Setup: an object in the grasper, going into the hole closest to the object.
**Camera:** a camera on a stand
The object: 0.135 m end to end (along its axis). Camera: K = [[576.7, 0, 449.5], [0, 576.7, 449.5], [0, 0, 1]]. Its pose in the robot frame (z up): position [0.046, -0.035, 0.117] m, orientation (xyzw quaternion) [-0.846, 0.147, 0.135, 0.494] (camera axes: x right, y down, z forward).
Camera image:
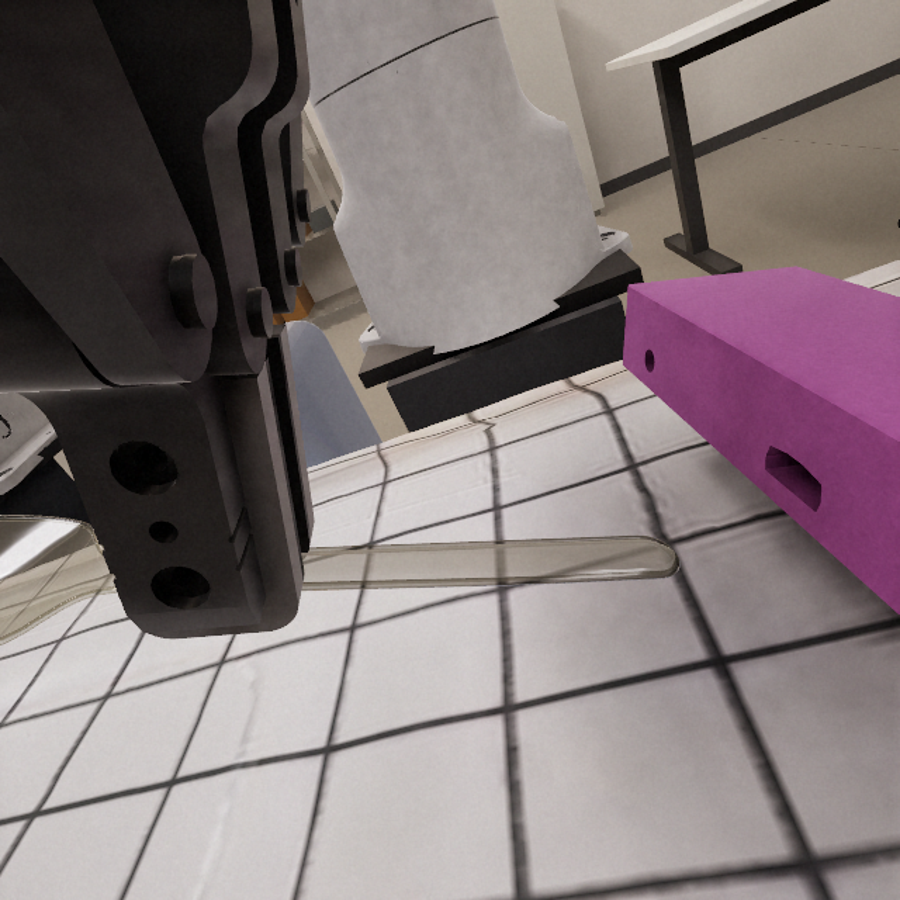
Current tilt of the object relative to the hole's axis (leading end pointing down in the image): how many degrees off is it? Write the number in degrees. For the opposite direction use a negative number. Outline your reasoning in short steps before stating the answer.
Leading end at (676, 554)
50 mm back along its center line: (368, 569)
If it were straight, that would be at (371, 596)
The difference has a component of 28.1 px up in the image
At about 6.53 px/mm, that's 28.1 / 6.53 = 4.3 mm
Its rear end leans asin(4.3 / 50) = 5° that way, so its leading end points down in the image
Final answer: 5
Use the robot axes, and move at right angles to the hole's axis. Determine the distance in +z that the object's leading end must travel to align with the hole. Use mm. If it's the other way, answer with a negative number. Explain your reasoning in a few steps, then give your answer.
Move down in the image ≈ -10.4 mm, along [-0.24, -0.63, -0.74]
Move away from the camera ≈ 0.7 mm, along [-0.19, 0.78, -0.60]
z: -10.4 × -0.74 + 0.7 × -0.6 = 7.3 mm
Final answer: 7.3
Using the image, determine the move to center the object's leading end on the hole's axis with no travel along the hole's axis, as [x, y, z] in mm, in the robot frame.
[2.3, 7.0, 7.3]
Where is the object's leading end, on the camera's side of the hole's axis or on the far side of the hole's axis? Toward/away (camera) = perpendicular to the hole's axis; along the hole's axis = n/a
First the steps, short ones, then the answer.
Leading end at (676, 554), hole at (792, 475)
Gap along the axis ≈ 22.9 mm
Pushed straight in, it lands at (809, 535)
Its miss has a component of 2.5 px towards the camera
Scale that way ≈ 3.83 px/mm
Offset = 2.5 / 3.83 = 0.7 mm
Final answer: camera's side
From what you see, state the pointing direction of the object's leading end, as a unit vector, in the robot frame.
[0.92, -0.01, -0.40]
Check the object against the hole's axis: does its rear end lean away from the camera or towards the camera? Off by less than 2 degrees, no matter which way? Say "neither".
towards
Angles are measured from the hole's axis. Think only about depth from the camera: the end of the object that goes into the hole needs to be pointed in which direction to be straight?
Toward the camera
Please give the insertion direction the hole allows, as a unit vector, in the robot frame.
[0.95, 0.00, -0.30]
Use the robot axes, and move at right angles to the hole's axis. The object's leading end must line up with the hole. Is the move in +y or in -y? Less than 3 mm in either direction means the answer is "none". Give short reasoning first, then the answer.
Move down in the image ≈ -10.4 mm, along [-0.24, -0.63, -0.74]
Move away from the camera ≈ 0.7 mm, along [-0.19, 0.78, -0.60]
y: -10.4 × -0.63 + 0.7 × 0.78 = 7.1 mm
Final answer: +y
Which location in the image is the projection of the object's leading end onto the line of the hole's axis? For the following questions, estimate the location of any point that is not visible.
(662, 492)
